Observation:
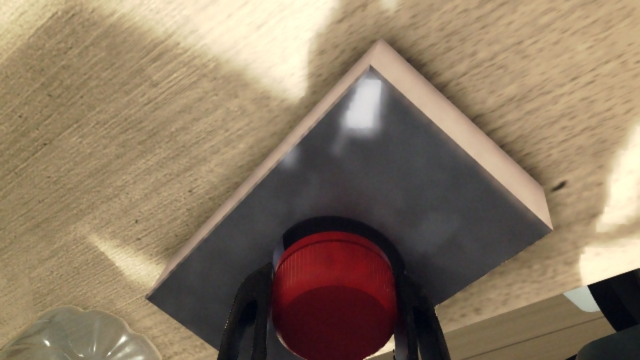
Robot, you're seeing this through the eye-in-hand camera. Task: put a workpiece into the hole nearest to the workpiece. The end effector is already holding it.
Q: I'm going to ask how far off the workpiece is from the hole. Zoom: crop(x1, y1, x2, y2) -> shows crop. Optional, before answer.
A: crop(230, 140, 450, 360)
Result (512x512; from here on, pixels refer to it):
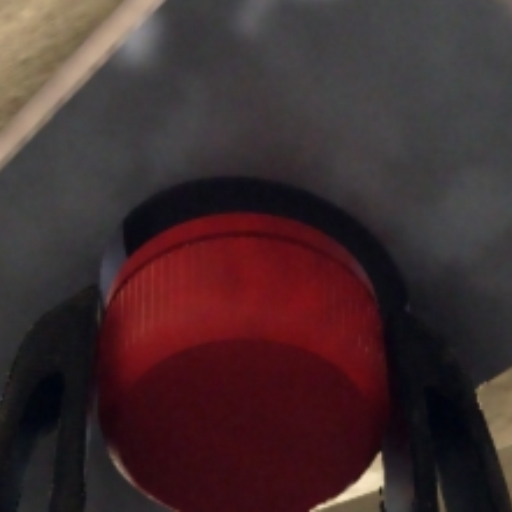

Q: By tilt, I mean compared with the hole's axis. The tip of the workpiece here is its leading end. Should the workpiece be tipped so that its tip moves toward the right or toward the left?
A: Its tip should move toward the right.

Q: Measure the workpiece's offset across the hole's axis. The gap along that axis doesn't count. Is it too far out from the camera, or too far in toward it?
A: Too far in toward the camera, 1.7 mm.

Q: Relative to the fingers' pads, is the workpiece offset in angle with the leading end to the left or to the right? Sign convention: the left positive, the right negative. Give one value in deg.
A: -1
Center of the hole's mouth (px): (251, 306)
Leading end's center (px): (241, 322)
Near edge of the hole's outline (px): (286, 184)
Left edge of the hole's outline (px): (102, 262)
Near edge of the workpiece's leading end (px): (270, 214)
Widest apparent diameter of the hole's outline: 315 px
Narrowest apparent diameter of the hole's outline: 238 px
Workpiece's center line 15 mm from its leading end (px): (243, 421)
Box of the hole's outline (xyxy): [101, 176, 410, 422]
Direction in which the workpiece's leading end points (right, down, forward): [0.01, -0.52, 0.85]
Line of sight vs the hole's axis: 41°
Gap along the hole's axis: 5.0 mm
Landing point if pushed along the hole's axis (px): (249, 294)
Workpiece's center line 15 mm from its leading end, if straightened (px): (214, 418)
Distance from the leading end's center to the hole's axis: 1.8 mm
